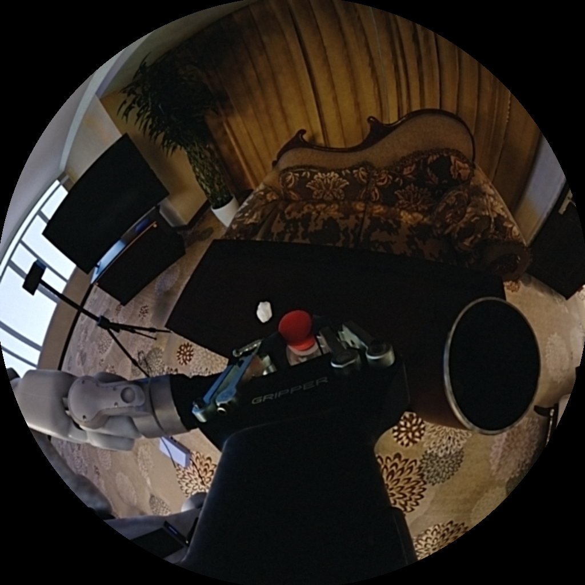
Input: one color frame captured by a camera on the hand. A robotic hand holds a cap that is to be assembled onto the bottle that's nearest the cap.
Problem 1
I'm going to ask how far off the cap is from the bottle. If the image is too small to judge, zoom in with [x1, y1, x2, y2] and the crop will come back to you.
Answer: [250, 290, 350, 390]
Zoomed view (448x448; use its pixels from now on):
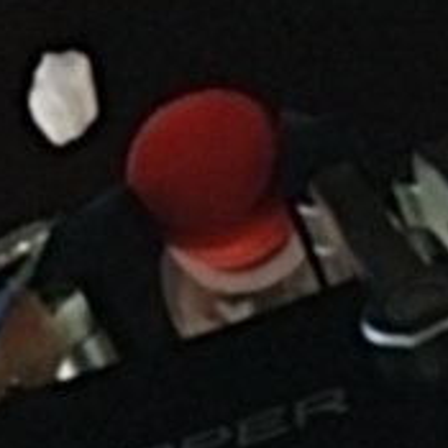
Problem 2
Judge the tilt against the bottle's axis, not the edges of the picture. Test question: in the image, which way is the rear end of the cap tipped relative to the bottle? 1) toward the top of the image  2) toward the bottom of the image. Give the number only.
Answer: 1
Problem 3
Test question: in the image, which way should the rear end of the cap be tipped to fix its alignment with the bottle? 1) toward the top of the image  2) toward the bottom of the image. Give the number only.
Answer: 2
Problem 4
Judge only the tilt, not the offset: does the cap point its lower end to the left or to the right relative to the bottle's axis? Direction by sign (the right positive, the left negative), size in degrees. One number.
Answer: +2
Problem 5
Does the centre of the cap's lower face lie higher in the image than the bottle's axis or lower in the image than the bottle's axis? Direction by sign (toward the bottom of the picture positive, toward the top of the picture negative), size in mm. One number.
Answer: -0.5
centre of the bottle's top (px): (239,215)
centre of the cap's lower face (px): (226,193)
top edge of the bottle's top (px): (237,144)
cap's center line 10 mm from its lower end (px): (213,174)
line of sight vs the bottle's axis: 21°
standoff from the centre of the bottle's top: 13.3 mm
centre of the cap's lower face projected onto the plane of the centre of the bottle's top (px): (240,213)
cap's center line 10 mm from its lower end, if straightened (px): (214,176)
